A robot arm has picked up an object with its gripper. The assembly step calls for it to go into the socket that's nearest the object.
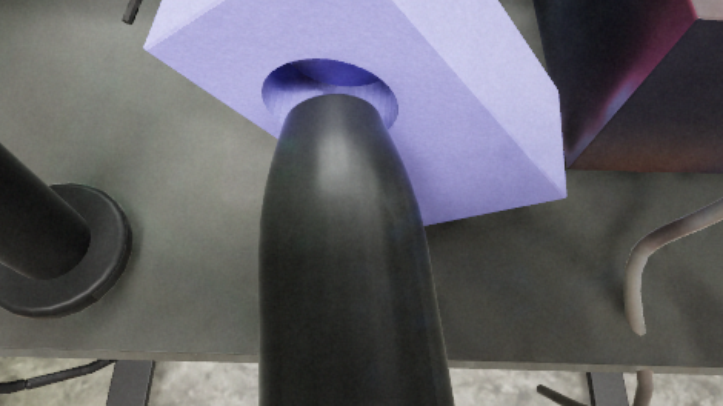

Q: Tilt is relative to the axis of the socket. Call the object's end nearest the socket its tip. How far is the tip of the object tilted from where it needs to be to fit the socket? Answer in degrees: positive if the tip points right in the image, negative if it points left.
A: -12°
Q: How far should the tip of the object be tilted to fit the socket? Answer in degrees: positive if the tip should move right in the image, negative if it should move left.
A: +12°
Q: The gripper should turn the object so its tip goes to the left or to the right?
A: So the tip goes to the right.
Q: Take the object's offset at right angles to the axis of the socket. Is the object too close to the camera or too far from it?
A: Too close
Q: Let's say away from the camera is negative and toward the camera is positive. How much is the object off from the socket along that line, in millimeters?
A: +5.1 mm
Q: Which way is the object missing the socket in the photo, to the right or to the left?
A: It's missing it to the right.
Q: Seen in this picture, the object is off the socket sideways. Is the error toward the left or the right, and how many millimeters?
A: Toward the right, 1.1 mm
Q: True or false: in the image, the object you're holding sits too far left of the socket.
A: False
